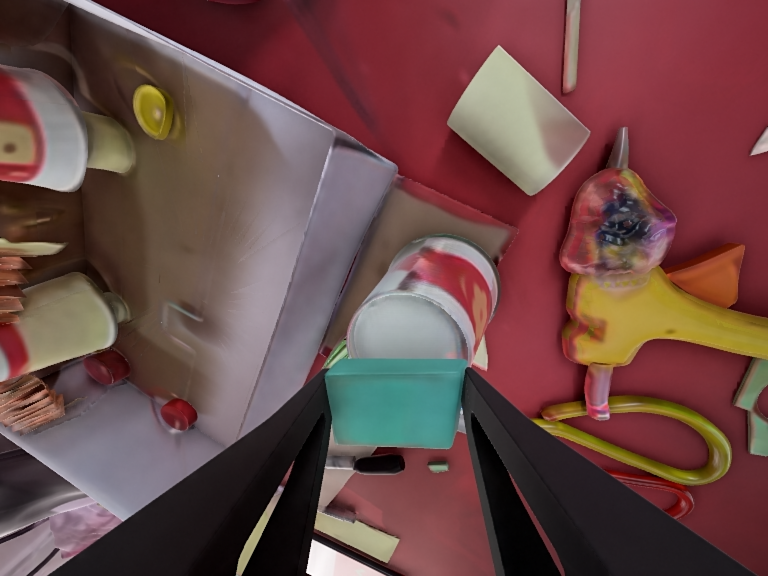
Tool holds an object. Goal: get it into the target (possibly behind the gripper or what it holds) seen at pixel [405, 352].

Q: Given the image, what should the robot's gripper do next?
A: Tilt the object's tail end 15.8° to the left and 4.8° nearer to the camera, pivoting on its leading end. Move the object 4.3 mm to the left and 10.7 mm nearer to the camera. Then slide it straight in.
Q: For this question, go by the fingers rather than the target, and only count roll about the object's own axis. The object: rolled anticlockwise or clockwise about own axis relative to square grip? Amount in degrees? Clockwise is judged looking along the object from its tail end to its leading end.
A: clockwise, 0.9°
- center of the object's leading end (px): (401, 396)
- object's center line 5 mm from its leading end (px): (401, 408)
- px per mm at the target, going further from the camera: 2.0
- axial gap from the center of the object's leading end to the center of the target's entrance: 13.0 mm
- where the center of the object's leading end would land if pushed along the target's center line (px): (408, 376)
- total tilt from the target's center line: 16.5°
